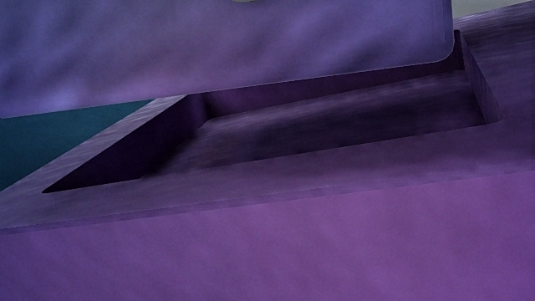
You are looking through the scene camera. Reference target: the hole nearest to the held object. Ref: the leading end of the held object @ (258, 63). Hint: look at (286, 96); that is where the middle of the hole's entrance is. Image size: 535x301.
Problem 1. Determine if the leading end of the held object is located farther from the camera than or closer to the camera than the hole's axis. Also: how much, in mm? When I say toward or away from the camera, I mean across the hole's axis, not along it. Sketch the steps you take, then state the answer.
Leading end at (258, 63), hole at (286, 96)
Gap along the axis ≈ 8.7 mm
Pushed straight in, it lands at (270, 103)
Its miss has a component of 2.5 px closer to the camera
Scale that way ≈ 1.03 px/mm
Offset = 2.5 / 1.03 = 2.4 mm
Answer: closer, 2.4 mm
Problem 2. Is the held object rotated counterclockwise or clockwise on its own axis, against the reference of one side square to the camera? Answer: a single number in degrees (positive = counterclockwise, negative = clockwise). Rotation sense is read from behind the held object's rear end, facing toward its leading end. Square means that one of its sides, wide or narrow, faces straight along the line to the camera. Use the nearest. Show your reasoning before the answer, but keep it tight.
Across its leading end, its midline runs from (113, 84) to (446, 35)
Square to the camera, that would run from (86, 94) to (433, 32)
So it's rolled about 20° clockwise
Answer: -20
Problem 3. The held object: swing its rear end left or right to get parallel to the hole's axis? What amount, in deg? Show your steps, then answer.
Leading end at (258, 63)
10 mm back along its center line: (250, 13)
If it were straight, that would be at (245, 14)
The difference has a component of 4.9 px right
At about 5.02 px/mm, that's 4.9 / 5.02 = 1.0 mm
Its rear end leans asin(1.0 / 10) = 6° that way, so its leading end points left
Answer: left, 6°
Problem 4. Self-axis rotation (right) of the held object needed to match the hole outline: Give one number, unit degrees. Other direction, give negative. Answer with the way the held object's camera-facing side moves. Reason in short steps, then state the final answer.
Across its leading end, its midline runs from (113, 84) to (446, 35)
Matched to the hole, that would run from (111, 85) to (446, 35)
So it's rolled about 1° left
Answer: 1
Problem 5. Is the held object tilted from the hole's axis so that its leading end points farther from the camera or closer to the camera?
closer
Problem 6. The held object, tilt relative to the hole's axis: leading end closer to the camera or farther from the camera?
closer
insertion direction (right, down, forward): [0.26, 0.91, 0.31]
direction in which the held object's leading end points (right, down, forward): [0.17, 0.95, 0.26]
